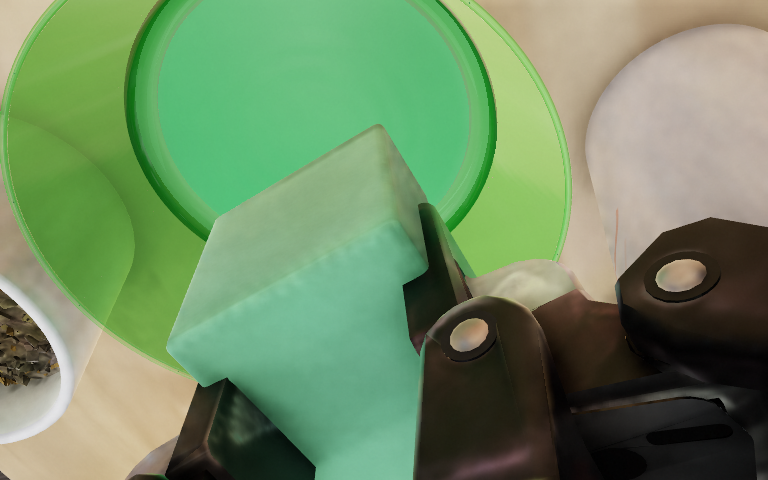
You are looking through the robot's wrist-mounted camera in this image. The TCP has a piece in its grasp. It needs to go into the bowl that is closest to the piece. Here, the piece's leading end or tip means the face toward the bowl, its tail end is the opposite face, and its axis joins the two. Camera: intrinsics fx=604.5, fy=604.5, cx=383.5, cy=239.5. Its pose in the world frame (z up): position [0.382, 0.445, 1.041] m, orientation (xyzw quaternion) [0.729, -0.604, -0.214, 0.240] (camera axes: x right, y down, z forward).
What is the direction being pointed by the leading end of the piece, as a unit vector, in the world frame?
[-0.15, 0.04, -0.99]
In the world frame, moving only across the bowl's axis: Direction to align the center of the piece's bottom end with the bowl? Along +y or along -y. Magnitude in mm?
24 mm +y
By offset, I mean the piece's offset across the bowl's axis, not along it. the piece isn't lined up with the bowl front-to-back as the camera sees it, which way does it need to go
forward, toward the camera
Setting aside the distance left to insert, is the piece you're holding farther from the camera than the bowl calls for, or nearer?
Farther
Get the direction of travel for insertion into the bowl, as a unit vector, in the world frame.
[0.00, 0.00, -1.00]
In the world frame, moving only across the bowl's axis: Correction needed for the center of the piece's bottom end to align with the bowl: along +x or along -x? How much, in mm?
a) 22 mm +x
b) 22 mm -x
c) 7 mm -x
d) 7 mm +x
d
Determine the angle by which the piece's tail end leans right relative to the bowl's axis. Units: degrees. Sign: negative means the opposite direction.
3
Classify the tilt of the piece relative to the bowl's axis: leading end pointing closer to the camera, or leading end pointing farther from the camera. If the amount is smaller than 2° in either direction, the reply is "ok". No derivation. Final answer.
farther
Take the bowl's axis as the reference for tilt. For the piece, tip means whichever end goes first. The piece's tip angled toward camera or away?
away
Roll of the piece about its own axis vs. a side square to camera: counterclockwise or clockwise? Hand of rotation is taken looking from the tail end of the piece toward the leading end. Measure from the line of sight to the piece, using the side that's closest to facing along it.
counterclockwise
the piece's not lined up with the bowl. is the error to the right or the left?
to the right
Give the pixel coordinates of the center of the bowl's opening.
(290, 229)
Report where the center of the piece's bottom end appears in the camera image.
(395, 309)
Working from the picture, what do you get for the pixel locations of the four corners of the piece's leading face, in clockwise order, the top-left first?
(212, 217), (379, 118), (544, 384), (406, 447)
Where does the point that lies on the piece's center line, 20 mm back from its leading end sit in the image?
(402, 373)
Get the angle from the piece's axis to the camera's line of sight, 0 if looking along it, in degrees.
36
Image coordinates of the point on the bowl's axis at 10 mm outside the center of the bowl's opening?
(283, 259)
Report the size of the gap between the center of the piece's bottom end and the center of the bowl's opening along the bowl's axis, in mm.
12
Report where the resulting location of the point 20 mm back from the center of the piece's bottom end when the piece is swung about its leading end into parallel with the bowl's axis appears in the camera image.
(394, 384)
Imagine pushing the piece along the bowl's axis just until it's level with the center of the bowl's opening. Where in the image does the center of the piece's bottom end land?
(395, 271)
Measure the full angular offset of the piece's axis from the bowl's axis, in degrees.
9
